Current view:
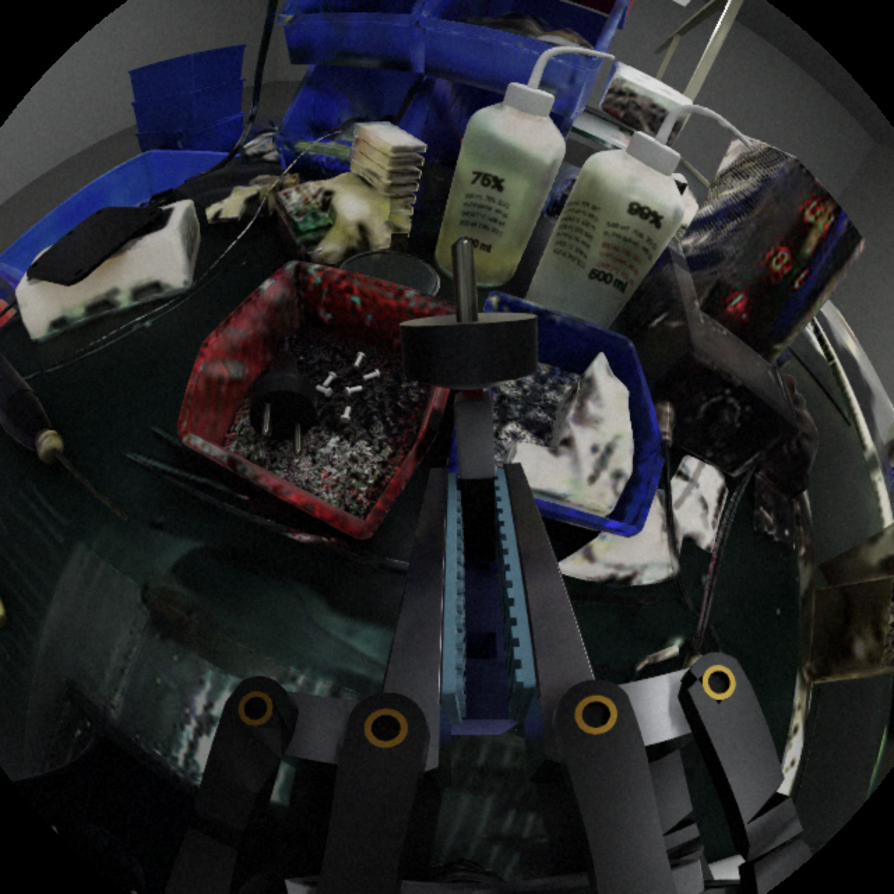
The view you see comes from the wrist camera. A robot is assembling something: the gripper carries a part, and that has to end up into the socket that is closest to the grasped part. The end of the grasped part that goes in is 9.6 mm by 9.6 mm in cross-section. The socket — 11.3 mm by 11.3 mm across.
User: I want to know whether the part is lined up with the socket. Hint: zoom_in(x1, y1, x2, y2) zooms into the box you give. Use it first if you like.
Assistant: zoom_in(370, 420, 560, 610)
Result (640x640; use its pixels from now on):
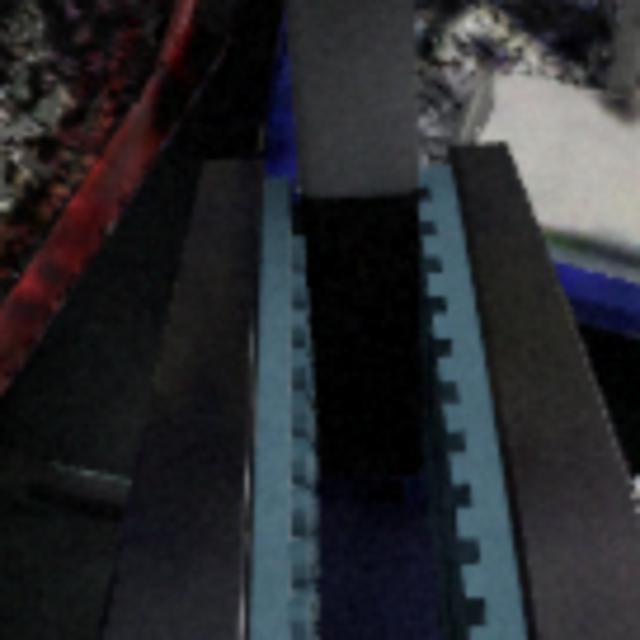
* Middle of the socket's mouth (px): (367, 451)
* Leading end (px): (370, 449)
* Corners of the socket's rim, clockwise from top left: (307, 400), (423, 406), (430, 504), (306, 498)
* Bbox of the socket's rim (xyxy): [306, 400, 430, 504]
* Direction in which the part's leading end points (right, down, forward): [0.08, 0.91, 0.40]
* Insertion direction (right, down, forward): [-0.07, 0.77, 0.63]
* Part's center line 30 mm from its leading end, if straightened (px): (425, 213)
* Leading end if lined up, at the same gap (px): (372, 429)
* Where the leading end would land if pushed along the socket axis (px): (364, 470)
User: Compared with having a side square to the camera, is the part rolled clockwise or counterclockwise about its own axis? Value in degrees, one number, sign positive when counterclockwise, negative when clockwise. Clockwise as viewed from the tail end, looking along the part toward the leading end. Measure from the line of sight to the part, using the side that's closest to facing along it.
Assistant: -1
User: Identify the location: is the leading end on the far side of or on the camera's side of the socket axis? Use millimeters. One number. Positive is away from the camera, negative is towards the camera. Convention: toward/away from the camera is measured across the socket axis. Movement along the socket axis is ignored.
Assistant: -2.2
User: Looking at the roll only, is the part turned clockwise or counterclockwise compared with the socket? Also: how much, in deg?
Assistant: Clockwise, 2°
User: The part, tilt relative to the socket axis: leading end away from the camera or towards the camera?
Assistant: Towards
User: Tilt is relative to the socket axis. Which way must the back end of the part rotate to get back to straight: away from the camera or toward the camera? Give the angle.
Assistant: Toward the camera, 13°
